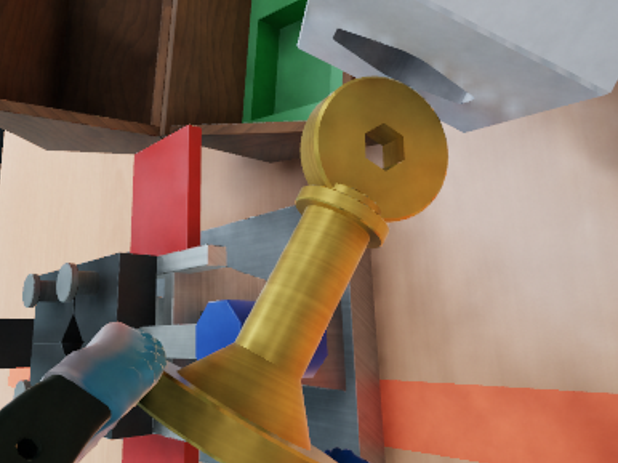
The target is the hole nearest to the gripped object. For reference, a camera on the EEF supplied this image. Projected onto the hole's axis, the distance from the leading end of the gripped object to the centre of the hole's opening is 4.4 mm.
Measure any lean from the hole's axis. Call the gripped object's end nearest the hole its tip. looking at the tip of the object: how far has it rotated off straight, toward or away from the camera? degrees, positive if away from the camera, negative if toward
+17°
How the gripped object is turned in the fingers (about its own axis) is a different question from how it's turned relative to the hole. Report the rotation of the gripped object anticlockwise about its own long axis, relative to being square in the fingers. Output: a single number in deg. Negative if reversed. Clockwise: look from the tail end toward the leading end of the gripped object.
9
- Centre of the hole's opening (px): x=400, y=67
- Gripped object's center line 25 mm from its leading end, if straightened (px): x=345, y=205
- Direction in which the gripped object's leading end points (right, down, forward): [0.48, -0.84, 0.26]
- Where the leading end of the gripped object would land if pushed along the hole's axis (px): x=414, y=74
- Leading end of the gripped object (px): x=403, y=94
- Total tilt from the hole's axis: 17 degrees
